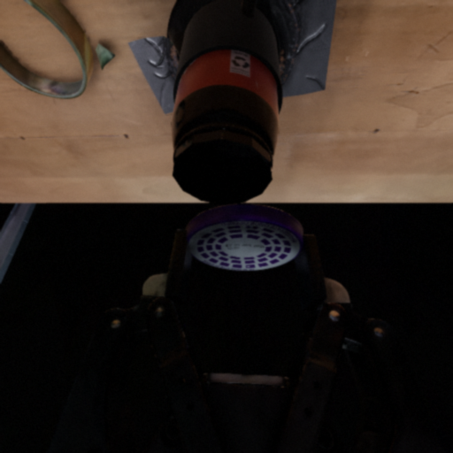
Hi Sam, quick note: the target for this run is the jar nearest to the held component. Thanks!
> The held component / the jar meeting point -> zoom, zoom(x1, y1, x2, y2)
zoom(120, 60, 350, 290)
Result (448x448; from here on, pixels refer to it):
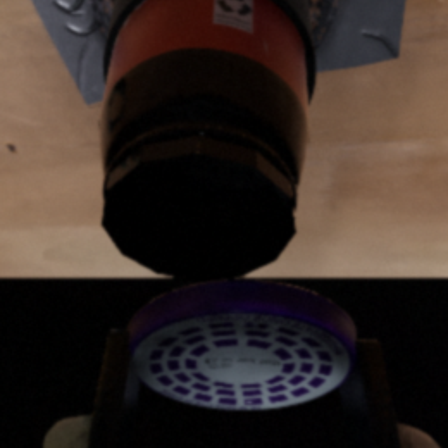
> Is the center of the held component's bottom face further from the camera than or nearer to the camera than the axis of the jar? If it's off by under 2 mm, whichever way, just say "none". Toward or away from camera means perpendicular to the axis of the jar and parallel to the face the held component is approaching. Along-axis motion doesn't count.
Further
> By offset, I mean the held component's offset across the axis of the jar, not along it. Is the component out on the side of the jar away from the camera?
Yes
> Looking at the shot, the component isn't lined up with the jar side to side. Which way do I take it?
Left
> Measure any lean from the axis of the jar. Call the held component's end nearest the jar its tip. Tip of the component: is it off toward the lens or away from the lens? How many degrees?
Away from the lens, 3°
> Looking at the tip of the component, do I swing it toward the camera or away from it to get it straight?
Toward
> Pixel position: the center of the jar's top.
(198, 229)
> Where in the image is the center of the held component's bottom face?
(239, 345)
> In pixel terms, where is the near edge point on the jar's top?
(196, 153)
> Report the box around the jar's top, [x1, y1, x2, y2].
[101, 153, 296, 281]
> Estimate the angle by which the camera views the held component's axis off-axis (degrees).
62 degrees
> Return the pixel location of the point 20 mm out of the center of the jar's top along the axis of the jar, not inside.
(195, 283)
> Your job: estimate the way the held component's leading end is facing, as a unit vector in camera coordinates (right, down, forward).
[0.04, -0.86, 0.51]
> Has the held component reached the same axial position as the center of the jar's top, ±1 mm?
No
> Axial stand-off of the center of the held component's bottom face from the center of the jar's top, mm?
34 mm
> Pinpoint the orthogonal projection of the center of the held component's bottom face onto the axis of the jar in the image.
(192, 325)
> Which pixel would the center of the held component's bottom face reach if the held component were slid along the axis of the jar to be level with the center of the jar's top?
(240, 252)
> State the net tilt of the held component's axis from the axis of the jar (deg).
3 degrees
